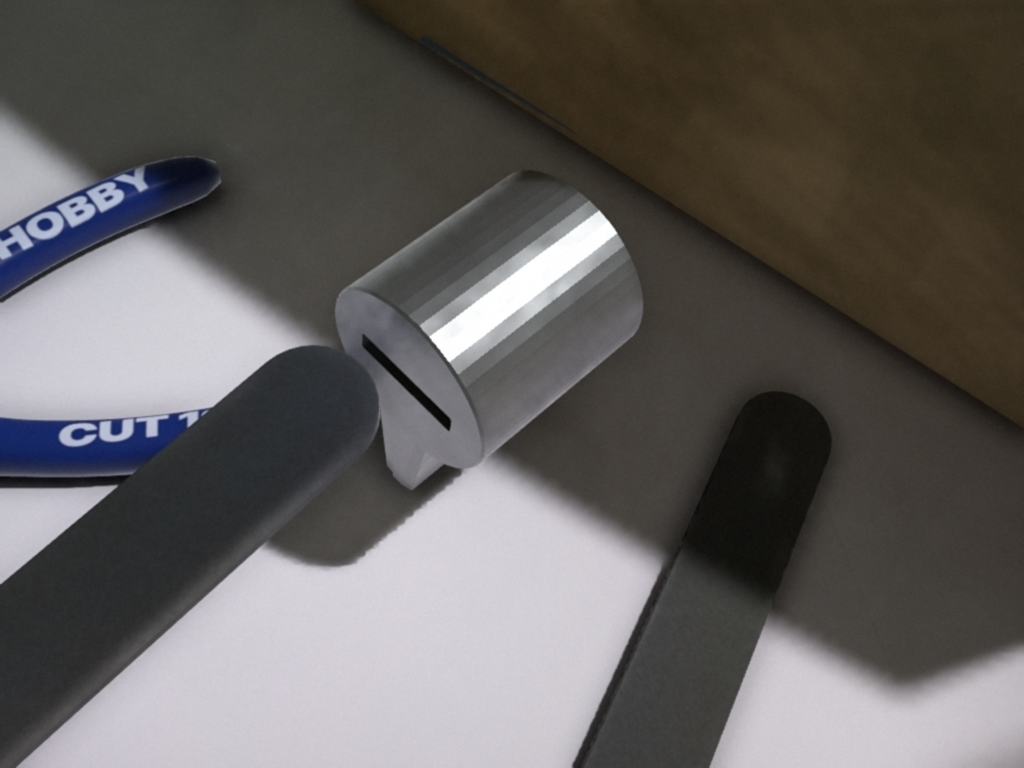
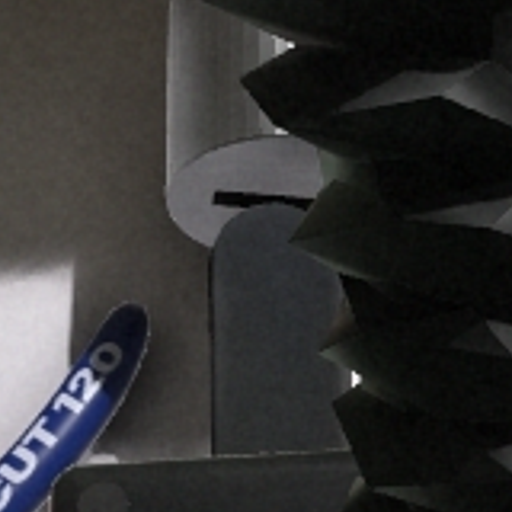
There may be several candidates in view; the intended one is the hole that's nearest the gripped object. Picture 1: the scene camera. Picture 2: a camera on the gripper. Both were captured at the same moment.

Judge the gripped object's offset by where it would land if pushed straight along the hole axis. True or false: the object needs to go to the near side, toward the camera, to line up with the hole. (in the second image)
False

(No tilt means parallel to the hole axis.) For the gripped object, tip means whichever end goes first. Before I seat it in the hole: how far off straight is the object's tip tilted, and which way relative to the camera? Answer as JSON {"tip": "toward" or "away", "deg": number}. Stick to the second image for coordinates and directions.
{"tip": "toward", "deg": 7.9}

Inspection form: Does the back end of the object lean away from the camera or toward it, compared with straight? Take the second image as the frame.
The back end leans 7.9° away from the camera.

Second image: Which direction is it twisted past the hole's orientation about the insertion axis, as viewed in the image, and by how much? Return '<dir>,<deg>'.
clockwise,2.6

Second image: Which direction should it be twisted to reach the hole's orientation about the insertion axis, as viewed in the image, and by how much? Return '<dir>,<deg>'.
counterclockwise,2.6
